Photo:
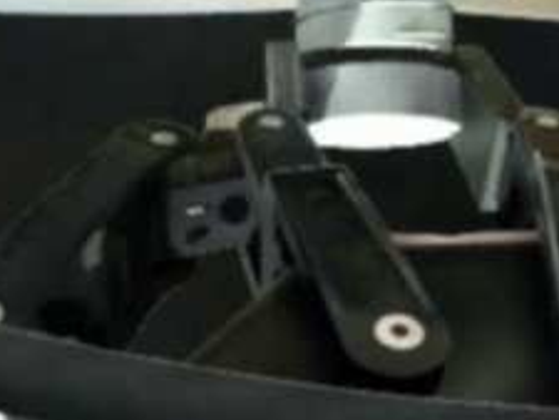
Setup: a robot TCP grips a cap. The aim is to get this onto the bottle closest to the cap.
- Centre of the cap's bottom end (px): [374, 84]
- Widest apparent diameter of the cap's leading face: 175 px
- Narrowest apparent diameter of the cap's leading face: 42 px
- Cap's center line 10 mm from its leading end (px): [375, 128]
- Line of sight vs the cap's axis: 76 degrees
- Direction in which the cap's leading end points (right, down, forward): [0.01, -0.98, 0.22]
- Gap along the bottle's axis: 6 mm
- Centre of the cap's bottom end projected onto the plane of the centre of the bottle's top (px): [374, 59]
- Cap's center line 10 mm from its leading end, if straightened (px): [375, 128]
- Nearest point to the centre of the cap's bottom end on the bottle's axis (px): [374, 82]
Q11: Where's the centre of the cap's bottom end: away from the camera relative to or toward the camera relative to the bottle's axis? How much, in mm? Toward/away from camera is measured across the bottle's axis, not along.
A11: Hard to tell from this view: somewhere between 1 mm toward and 16 mm away. A closer look or another angle would help.
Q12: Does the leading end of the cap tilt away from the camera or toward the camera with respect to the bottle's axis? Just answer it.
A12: Away
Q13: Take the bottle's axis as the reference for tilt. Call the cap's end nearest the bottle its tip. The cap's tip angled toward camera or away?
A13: away
